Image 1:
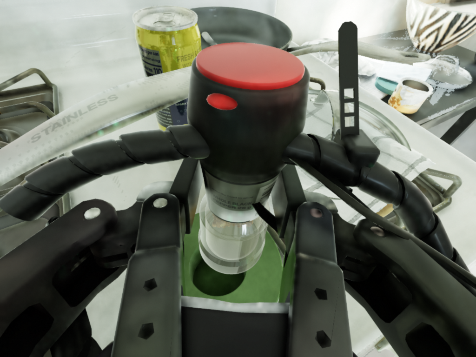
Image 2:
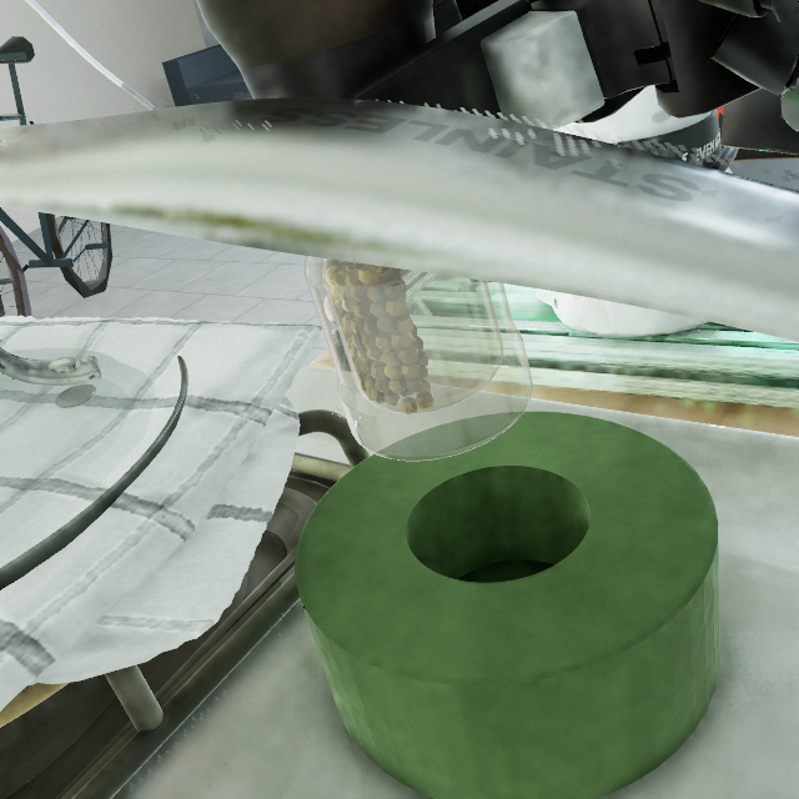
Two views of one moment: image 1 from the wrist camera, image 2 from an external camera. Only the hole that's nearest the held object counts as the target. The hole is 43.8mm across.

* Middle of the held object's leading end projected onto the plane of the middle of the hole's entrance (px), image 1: [230, 259]
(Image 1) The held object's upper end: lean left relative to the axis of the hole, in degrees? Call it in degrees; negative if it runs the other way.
-1
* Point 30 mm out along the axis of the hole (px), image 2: [477, 411]
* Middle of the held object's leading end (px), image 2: [442, 410]
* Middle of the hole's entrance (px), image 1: [218, 264]
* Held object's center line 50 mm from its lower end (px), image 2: [383, 202]
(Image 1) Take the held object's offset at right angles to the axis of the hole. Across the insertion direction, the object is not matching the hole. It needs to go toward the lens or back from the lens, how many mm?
Toward the lens, 3.9 mm.
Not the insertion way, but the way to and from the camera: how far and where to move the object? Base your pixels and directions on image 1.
3.9 mm closer to the camera
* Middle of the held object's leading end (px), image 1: [231, 244]
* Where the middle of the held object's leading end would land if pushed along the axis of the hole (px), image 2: [462, 509]
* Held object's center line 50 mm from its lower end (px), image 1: [236, 198]
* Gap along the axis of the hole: 28.4 mm
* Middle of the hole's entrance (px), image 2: [496, 518]
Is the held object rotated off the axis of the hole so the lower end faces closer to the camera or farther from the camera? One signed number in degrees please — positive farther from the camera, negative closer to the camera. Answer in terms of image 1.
-4
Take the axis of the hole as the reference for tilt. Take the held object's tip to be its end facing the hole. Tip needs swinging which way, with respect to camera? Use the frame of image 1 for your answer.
Away from the camera.
